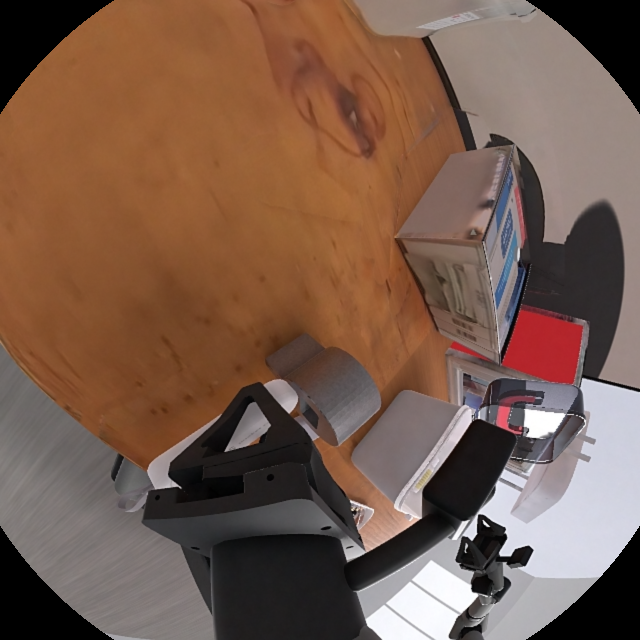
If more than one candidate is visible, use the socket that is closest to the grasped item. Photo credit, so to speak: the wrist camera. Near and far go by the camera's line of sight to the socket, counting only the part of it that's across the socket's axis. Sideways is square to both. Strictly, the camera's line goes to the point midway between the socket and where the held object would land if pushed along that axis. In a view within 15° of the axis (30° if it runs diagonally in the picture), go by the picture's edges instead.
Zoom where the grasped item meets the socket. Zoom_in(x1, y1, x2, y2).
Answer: zoom_in(220, 300, 390, 470)
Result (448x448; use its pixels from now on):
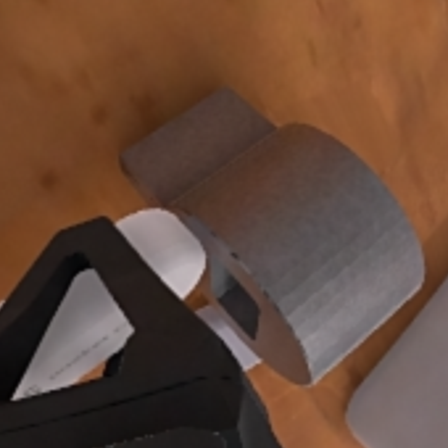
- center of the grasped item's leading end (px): (190, 235)
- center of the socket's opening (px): (233, 300)
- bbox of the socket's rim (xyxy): [209, 248, 261, 344]
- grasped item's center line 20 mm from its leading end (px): (130, 279)
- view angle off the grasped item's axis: 76.4 degrees
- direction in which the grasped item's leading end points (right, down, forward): [0.74, -0.49, 0.46]
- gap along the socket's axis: 1 mm
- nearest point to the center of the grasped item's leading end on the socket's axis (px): (230, 302)
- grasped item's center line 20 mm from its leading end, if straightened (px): (129, 278)
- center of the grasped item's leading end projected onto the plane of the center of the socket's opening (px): (194, 232)

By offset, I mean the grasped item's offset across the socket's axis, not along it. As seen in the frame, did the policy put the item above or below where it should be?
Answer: Above

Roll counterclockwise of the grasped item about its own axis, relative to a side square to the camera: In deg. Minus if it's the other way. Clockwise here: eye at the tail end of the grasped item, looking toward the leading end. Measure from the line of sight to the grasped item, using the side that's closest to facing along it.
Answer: 20.8

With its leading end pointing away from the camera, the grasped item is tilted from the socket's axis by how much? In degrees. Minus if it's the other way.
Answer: 1.0

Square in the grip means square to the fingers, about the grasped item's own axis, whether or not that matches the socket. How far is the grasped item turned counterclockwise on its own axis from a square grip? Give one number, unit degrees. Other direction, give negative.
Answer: -29.5

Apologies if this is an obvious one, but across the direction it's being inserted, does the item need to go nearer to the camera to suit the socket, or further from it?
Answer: further

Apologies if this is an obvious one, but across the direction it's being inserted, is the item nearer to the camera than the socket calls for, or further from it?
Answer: nearer

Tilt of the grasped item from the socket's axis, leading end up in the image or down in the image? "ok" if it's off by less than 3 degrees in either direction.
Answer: ok
